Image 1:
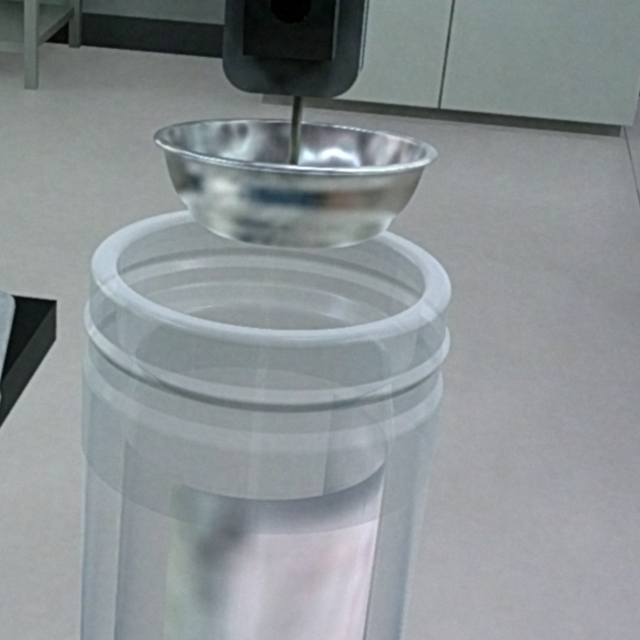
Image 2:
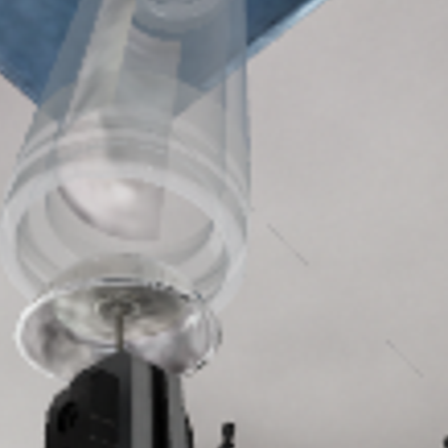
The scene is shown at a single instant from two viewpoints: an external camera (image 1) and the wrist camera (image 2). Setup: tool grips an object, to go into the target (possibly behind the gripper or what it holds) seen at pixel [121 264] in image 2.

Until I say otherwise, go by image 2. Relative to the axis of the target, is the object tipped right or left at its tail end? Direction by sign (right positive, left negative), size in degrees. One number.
6

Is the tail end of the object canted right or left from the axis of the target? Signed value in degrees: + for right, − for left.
6

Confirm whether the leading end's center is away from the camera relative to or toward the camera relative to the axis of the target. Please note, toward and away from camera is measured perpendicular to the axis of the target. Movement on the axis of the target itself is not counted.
Away

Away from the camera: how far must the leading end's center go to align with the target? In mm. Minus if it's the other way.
-3

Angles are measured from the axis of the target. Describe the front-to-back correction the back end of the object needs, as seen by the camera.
Leaning toward the camera

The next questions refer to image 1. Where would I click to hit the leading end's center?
(287, 228)

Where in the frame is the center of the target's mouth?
(270, 265)

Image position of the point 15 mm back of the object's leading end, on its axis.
(294, 140)

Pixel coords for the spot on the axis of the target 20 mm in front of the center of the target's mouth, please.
(280, 151)

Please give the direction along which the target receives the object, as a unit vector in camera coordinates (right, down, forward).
[-0.04, 0.87, 0.49]

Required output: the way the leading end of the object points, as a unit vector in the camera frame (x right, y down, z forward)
[-0.05, 0.93, 0.37]

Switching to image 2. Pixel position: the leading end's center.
(119, 291)

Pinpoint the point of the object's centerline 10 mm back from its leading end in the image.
(119, 325)

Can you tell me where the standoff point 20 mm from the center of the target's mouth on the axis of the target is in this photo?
(111, 328)

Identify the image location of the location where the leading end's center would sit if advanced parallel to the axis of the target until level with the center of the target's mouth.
(122, 273)

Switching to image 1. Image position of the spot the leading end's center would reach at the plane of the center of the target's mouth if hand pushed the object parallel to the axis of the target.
(284, 261)

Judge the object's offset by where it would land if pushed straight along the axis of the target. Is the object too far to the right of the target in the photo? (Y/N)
Y

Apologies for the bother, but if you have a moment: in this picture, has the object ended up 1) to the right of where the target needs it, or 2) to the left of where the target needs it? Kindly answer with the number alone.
1
